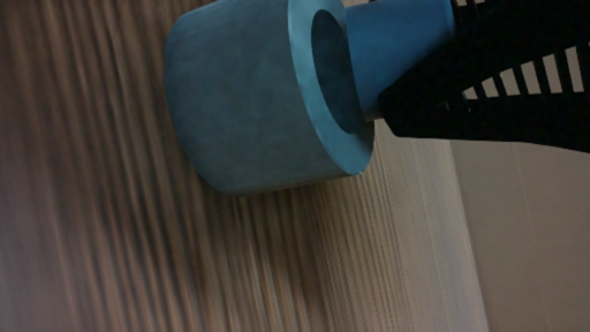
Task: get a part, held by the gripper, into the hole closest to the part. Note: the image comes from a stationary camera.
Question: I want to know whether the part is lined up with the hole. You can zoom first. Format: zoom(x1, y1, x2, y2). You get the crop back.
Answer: zoom(250, 0, 490, 240)
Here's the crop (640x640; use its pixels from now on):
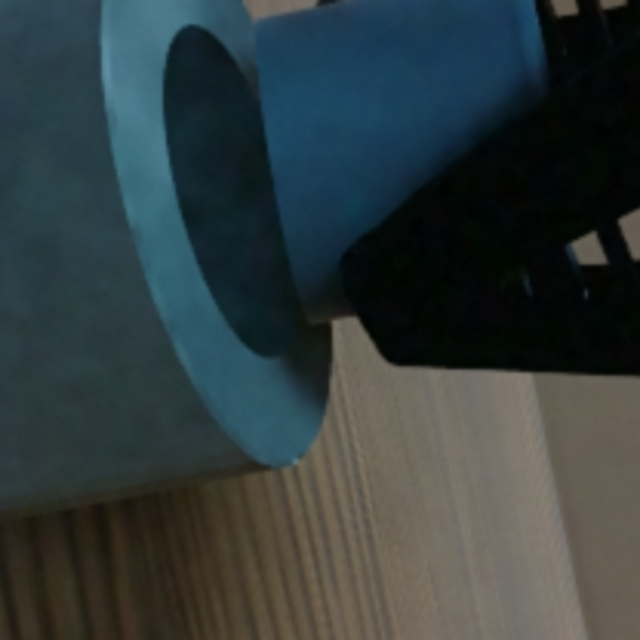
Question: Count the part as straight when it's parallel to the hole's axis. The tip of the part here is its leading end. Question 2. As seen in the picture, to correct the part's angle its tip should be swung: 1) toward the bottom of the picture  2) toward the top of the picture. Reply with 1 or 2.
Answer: 1
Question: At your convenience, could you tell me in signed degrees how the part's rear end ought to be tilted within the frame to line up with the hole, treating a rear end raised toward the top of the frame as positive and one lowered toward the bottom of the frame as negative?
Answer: +5°
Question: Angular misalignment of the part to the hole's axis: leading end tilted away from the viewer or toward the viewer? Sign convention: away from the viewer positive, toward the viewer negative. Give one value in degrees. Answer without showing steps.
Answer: -12
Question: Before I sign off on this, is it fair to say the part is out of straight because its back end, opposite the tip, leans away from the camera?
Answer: Yes
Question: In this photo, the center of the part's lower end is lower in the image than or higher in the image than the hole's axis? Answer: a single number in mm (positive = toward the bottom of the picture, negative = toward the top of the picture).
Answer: -0.6
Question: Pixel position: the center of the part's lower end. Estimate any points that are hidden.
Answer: (286, 173)
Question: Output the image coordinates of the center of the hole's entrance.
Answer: (237, 192)
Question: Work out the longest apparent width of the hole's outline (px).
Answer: 344 px
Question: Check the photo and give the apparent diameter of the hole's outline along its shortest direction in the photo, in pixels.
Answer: 108 px
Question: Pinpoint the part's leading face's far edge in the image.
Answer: (296, 168)
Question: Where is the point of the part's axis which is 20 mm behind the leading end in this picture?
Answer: (479, 135)
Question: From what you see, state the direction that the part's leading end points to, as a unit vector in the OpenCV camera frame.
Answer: [-0.96, 0.15, 0.22]
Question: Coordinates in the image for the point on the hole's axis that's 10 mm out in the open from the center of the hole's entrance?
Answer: (324, 168)
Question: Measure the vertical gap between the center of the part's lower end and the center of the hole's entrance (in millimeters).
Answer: 6.3 mm
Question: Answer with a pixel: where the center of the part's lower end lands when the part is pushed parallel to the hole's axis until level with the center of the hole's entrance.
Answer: (231, 189)
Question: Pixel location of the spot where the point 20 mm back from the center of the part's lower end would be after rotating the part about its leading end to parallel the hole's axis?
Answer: (473, 120)
